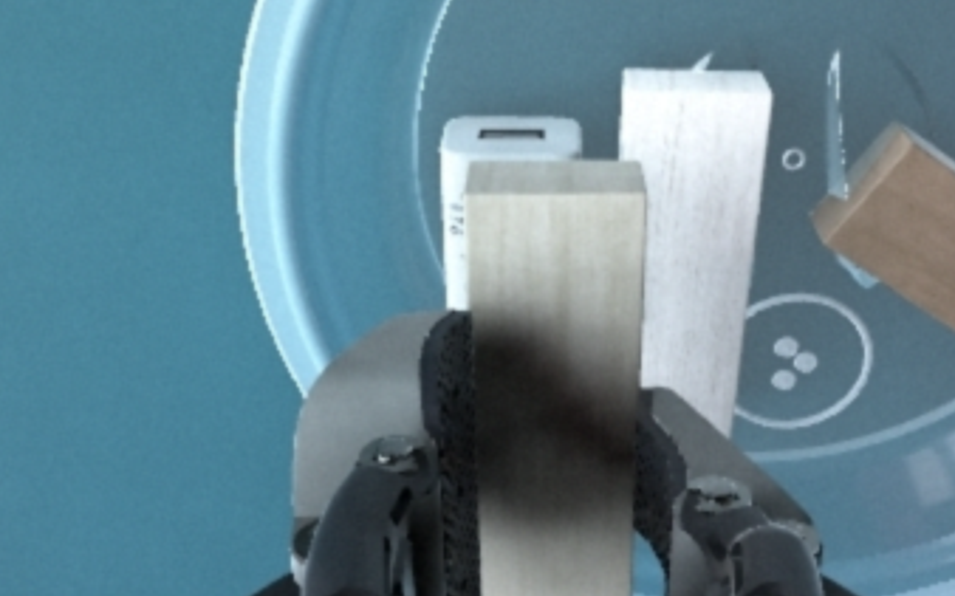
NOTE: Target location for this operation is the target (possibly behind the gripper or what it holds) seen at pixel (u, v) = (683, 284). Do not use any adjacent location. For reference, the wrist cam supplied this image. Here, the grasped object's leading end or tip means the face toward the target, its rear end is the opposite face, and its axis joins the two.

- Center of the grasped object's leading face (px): [554, 379]
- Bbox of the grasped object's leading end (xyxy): [467, 158, 640, 561]
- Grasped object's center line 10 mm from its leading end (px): [555, 410]
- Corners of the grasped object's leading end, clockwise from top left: [467, 160], [640, 158], [626, 560], [483, 561]
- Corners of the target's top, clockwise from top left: [626, 89], [775, 92], [731, 448], [606, 446]
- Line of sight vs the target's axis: 31°
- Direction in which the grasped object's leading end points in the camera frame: [-0.01, -0.44, 0.90]
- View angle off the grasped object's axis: 34°
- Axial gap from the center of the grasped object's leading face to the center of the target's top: 0.0379 m
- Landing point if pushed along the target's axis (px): [553, 281]
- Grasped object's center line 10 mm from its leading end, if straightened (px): [555, 411]
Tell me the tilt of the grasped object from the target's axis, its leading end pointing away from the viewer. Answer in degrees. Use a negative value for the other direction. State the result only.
1
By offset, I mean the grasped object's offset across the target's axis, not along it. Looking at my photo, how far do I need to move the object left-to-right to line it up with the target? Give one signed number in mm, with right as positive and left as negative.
+28.5 mm
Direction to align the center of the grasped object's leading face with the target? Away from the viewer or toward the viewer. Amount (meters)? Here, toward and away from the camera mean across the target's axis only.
0.0048 m away
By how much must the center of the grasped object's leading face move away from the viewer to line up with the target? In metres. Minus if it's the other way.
0.0048
